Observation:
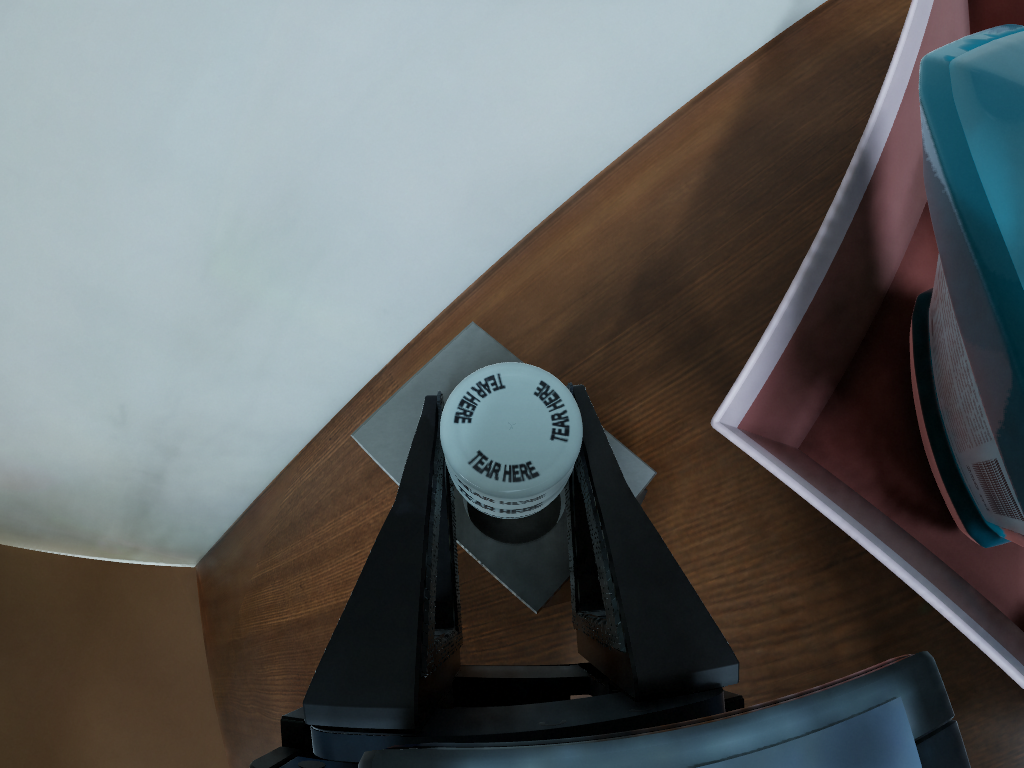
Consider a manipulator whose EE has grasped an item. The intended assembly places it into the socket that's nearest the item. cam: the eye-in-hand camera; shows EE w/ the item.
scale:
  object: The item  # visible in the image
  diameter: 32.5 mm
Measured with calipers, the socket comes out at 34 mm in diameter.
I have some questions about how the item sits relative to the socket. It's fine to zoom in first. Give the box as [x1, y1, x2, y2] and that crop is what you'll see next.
[390, 340, 610, 560]
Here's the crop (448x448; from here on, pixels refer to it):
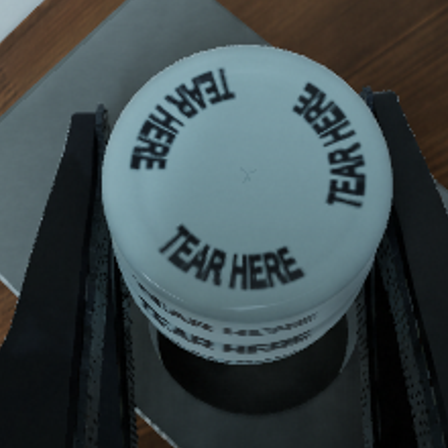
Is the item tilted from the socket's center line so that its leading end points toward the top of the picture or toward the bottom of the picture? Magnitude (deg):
1.0° up
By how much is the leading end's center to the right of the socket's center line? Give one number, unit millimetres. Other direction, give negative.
-1.9
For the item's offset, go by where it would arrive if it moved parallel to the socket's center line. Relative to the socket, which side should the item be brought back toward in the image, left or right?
Right
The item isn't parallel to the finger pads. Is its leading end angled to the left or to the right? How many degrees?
0.5° left
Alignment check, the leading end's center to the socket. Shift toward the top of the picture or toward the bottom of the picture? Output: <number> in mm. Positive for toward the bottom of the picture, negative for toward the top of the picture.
2.9
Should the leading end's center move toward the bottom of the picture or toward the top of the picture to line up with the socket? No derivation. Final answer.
down
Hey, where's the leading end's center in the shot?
x=243, y=249
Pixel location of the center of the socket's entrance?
x=254, y=309
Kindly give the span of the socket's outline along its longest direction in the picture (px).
213
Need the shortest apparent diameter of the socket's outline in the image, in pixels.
206
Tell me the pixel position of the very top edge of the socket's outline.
x=254, y=207
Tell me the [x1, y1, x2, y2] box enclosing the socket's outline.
[147, 207, 360, 415]
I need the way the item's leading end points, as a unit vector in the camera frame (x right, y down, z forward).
[-0.02, 0.39, 0.92]
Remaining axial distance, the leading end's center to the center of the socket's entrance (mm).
Unclear from nearly end-on: probably 18 to 35 mm. A look from the side would help.
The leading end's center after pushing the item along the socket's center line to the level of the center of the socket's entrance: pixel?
x=242, y=291
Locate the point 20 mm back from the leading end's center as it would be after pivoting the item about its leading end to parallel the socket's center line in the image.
x=244, y=204
